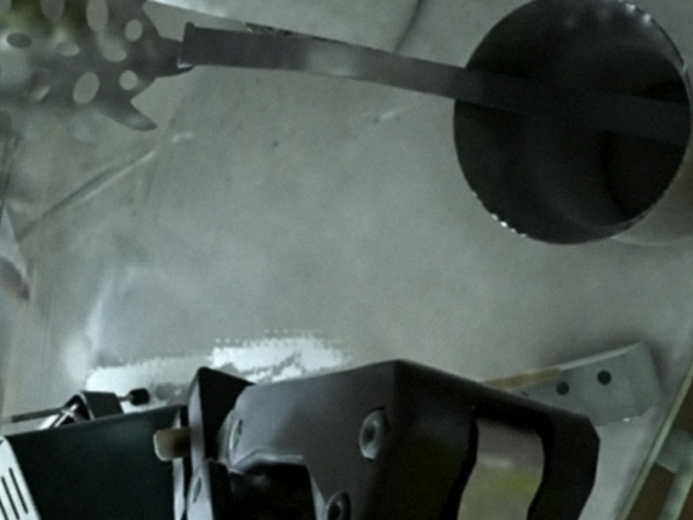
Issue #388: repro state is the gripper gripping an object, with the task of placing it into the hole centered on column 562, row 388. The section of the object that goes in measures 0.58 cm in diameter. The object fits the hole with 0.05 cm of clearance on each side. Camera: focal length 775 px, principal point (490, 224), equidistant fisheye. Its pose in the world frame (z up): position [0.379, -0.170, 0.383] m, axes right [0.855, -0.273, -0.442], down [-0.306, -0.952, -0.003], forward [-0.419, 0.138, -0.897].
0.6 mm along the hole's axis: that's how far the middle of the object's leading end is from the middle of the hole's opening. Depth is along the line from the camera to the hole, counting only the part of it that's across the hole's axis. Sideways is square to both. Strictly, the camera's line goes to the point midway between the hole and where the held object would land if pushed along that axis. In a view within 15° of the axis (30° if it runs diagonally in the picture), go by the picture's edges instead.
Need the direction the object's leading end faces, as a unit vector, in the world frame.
[-0.06, -0.08, -0.99]
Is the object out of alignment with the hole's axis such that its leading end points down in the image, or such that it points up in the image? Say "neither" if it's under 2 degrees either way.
down
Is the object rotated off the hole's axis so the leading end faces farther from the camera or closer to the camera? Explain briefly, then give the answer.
Leading end at (556, 371)
50 mm back along its center line: (516, 380)
If it were straight, that would be at (512, 392)
The difference has a component of 8.7 px closer to the camera
At about 2.17 px/mm, that's 8.7 / 2.17 = 4.0 mm
Its back end leans asin(4.0 / 50) = 5° that way, so its leading end points farther from the camera
Answer: farther
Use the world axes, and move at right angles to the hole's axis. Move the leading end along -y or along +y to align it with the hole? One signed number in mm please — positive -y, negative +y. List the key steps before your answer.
Move down in the image ≈ 8.2 mm, along [0.20, -0.98, 0.00]
Move farther from the camera ≈ 1.4 mm, along [-0.98, -0.20, 0.00]
y: 8.2 × -0.98 + 1.4 × -0.2 = -8.3 mm
Answer: +8.3
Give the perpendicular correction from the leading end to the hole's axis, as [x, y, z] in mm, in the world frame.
[0.2, -8.3, 0.0]
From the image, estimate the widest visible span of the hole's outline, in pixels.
15 px
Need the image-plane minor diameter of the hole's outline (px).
13 px
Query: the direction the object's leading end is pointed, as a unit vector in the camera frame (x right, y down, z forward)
[0.41, 0.10, 0.91]
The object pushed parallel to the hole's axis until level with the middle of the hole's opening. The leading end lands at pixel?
(557, 371)
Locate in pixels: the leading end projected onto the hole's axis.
(562, 388)
